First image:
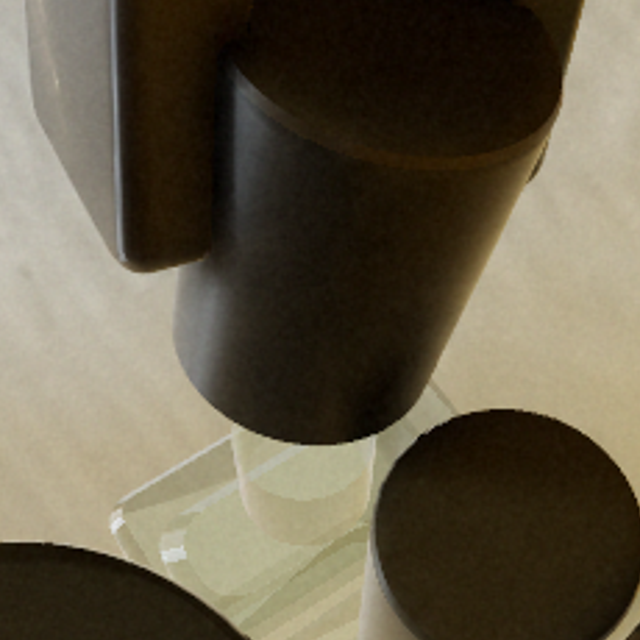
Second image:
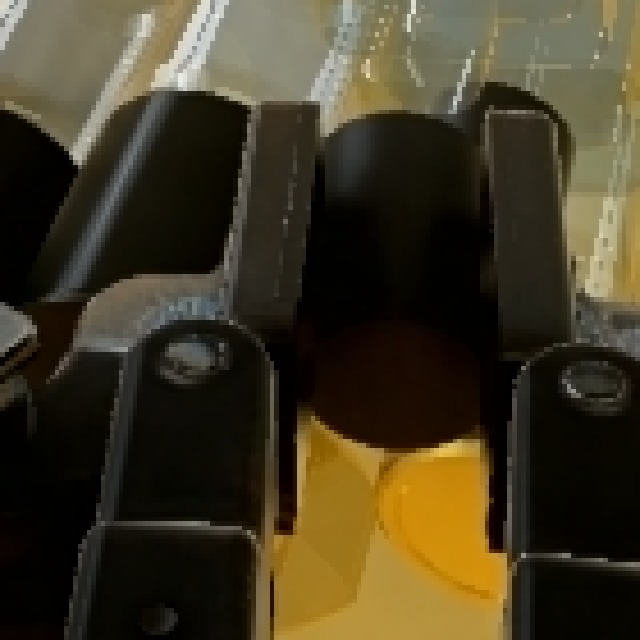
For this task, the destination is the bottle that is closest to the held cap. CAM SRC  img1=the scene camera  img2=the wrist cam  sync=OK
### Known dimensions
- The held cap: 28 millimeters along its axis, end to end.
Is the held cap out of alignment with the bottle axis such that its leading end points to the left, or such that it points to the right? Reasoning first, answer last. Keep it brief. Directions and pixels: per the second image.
Leading end at [400, 177]
20 mm back along its center line: [396, 326]
If it were straight, that would be at [357, 319]
The difference has a component of 40.0 px to the right
At about 10.32 px/mm, that's 40.0 / 10.32 = 3.9 mm
Its rear end leans asin(3.9 / 20) = 11° that way, so its leading end points to the left
Final answer: Left
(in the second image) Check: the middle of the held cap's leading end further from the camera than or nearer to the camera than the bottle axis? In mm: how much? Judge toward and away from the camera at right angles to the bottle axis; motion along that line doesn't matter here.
0.0 mm
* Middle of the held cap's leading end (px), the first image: [305, 328]
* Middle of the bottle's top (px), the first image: [303, 432]
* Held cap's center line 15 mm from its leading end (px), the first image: [347, 187]
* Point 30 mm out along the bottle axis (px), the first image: [297, 220]
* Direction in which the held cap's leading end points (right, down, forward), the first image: [-0.18, 0.51, 0.84]
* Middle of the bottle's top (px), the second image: [429, 72]
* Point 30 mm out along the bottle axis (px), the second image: [370, 264]
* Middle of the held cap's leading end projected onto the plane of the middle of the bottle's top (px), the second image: [432, 73]
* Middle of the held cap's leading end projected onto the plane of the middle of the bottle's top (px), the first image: [307, 432]
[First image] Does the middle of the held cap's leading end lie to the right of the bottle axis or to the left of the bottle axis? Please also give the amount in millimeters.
0.4 mm right
